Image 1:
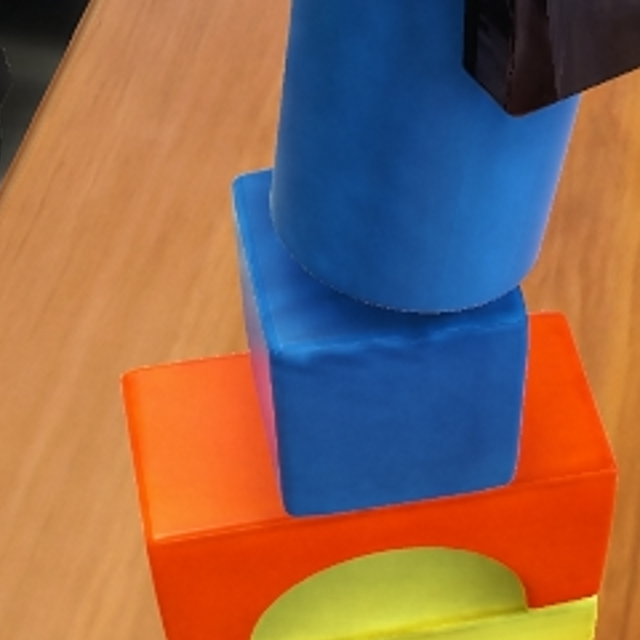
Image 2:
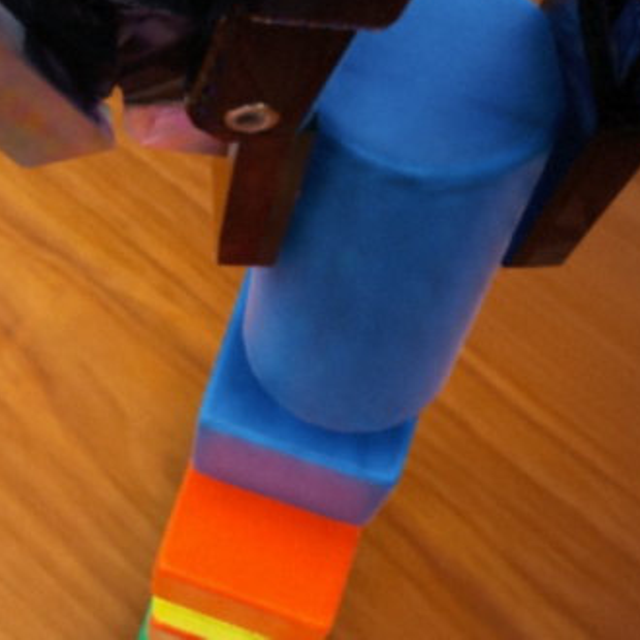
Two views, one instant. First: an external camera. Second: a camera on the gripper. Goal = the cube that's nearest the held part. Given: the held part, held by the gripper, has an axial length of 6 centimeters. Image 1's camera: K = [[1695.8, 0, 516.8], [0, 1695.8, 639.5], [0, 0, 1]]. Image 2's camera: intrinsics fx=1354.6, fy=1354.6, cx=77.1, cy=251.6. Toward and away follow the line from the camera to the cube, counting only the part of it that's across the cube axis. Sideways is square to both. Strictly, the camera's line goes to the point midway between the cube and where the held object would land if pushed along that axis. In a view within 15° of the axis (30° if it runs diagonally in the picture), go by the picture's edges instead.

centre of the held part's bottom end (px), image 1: (406, 224)
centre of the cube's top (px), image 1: (376, 240)
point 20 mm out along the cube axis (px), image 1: (372, 97)
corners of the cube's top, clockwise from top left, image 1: (226, 167), (473, 137), (534, 318), (267, 356)
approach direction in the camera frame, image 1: [-0.05, 0.55, 0.84]
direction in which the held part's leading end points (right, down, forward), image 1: [-0.19, 0.60, 0.78]
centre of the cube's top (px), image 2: (325, 360)
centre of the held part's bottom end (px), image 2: (347, 337)
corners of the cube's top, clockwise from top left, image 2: (256, 240), (452, 301), (400, 490), (194, 420)
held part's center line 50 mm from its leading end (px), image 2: (413, 125)
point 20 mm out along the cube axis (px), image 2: (344, 312)
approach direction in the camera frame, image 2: [0.04, 0.38, 0.92]
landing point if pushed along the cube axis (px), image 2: (343, 345)
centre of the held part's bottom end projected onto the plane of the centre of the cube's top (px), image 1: (406, 249)
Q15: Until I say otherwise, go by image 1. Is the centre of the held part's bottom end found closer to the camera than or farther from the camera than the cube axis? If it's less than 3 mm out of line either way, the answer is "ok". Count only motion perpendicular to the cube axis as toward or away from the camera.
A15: ok
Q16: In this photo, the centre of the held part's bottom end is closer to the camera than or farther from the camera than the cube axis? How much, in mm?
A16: closer, 1 mm
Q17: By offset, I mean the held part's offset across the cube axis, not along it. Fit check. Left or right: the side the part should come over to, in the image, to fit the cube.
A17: Left
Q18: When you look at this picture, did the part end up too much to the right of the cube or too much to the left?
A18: right
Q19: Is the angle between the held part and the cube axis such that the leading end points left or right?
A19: left
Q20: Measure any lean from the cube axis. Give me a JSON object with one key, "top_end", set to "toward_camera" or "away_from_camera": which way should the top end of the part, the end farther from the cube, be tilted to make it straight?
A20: {"top_end": "toward_camera"}
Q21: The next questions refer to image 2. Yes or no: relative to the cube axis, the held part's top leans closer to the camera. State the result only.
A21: no
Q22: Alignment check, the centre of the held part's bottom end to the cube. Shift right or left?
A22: left
